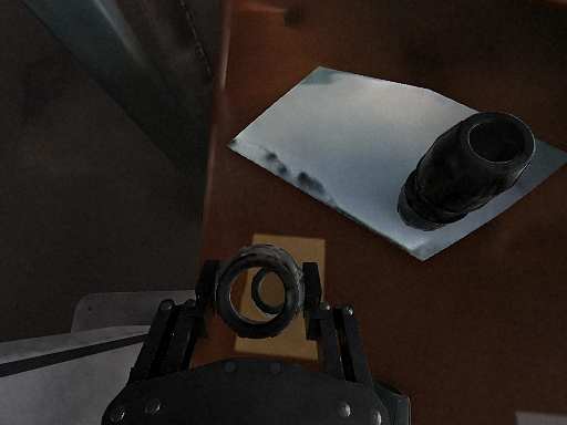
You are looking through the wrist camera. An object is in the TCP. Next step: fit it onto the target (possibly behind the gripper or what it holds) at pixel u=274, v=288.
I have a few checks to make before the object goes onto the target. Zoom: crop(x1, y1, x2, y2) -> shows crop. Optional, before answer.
crop(180, 220, 330, 370)
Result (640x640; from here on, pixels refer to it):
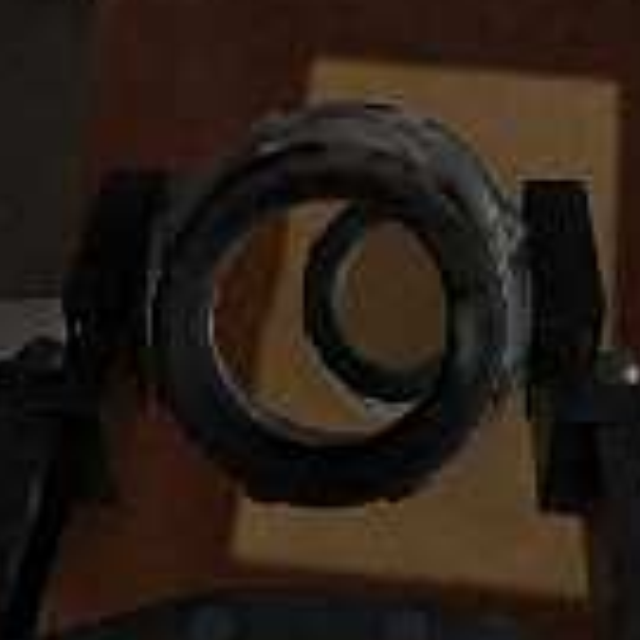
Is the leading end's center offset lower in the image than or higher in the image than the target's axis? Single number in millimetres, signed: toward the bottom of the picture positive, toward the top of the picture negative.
-0.8
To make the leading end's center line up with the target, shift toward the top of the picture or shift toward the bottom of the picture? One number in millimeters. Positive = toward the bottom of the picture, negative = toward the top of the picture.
0.8
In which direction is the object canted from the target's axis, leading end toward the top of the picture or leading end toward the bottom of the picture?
Up
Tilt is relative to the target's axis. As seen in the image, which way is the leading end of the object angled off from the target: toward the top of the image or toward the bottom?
top
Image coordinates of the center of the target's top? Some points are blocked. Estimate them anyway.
(400, 292)
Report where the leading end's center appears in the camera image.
(350, 277)
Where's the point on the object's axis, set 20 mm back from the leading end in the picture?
(343, 293)
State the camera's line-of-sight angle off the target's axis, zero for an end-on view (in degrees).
10
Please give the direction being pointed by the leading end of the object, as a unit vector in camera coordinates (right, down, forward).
[-0.03, 0.16, 0.99]
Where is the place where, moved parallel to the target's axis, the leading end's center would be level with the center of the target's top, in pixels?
(400, 288)
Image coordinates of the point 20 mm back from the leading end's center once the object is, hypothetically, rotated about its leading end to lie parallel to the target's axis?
(316, 269)
